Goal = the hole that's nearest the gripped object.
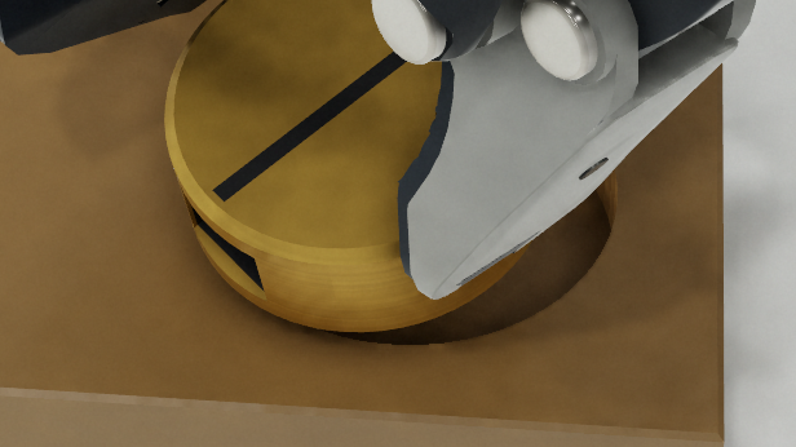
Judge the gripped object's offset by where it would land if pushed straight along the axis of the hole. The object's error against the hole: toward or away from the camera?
Toward

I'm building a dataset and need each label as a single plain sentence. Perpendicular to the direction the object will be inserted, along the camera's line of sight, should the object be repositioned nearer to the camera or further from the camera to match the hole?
It should be repositioned further from the camera.

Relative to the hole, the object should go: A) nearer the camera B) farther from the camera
B

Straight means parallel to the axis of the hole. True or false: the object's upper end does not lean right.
true

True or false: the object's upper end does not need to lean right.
false

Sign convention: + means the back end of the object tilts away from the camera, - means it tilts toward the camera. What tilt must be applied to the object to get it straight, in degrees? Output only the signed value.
+11

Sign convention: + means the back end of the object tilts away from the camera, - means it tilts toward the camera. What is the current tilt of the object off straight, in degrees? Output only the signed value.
-11

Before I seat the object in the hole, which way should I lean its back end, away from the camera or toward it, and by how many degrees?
Away from the camera, by 11 degrees.

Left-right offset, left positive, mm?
4.3 mm

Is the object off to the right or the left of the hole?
It's off to the left.
